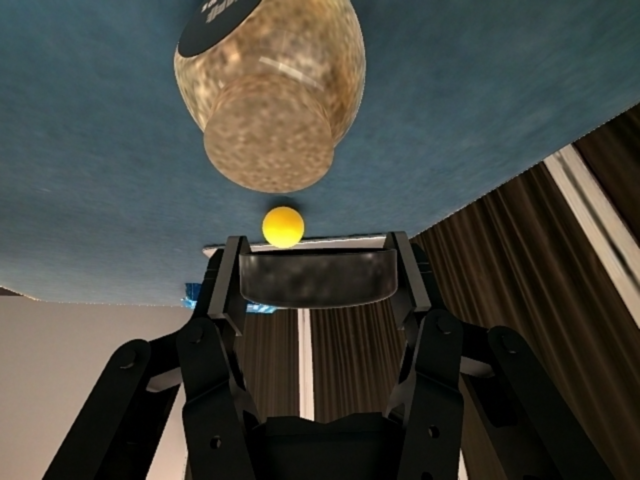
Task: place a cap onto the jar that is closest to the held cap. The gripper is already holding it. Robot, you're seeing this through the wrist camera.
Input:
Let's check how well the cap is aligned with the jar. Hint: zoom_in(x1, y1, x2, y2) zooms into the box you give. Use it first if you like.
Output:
zoom_in(40, 60, 400, 420)
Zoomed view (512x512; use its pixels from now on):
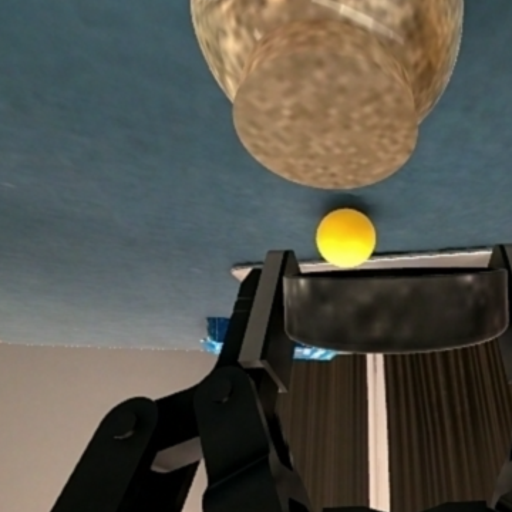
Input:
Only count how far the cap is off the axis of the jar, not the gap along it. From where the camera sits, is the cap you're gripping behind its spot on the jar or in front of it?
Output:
Behind
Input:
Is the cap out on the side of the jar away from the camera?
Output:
Yes
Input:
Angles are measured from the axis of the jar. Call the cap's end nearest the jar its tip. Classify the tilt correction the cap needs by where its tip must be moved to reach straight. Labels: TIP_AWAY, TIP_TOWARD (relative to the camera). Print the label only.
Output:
TIP_AWAY
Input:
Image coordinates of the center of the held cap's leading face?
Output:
x=395, y=271
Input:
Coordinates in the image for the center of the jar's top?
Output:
x=329, y=135
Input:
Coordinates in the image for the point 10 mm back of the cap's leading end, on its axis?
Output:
x=396, y=304
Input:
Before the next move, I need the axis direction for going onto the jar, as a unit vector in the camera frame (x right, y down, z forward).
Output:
[-0.05, -0.90, 0.43]
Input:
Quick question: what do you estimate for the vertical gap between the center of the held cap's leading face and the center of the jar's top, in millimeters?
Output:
38
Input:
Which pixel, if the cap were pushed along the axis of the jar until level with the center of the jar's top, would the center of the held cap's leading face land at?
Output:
x=390, y=169
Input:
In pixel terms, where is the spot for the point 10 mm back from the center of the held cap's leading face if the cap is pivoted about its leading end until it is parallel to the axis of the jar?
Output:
x=397, y=302
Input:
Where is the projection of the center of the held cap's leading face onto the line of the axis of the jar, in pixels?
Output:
x=324, y=248
